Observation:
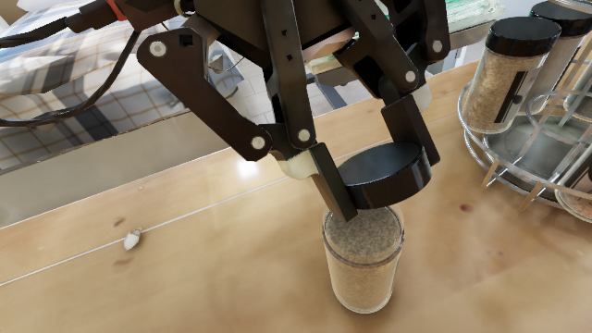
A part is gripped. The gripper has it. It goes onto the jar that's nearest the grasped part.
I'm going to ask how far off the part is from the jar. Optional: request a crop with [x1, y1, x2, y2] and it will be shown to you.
[300, 110, 500, 310]
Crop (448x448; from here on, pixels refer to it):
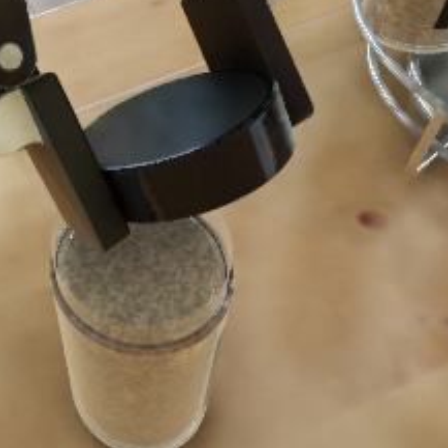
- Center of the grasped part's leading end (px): (186, 164)
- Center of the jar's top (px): (138, 240)
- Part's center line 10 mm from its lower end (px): (170, 125)
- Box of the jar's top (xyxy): [51, 170, 232, 324]
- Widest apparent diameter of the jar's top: 182 px
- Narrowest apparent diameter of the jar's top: 152 px
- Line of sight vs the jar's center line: 32 degrees
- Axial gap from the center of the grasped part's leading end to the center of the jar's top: 0.0140 m
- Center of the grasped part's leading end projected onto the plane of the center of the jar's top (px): (182, 202)
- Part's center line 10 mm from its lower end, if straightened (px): (189, 134)
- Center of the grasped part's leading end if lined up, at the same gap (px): (139, 203)
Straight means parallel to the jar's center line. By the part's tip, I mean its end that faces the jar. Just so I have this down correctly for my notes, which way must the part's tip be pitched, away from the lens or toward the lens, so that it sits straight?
Away
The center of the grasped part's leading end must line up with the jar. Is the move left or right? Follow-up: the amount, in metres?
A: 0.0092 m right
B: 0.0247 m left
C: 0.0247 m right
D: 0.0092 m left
D
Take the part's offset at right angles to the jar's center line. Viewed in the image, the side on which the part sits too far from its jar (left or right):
Right
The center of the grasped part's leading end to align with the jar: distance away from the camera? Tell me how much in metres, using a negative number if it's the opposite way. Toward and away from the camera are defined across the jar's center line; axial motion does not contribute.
-0.0115
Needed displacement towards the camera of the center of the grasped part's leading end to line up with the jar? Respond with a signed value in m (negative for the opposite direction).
0.0115
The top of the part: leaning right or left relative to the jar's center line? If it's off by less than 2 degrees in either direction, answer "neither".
Left
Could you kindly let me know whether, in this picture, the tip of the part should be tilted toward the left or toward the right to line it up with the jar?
The tip should be tilted toward the left.
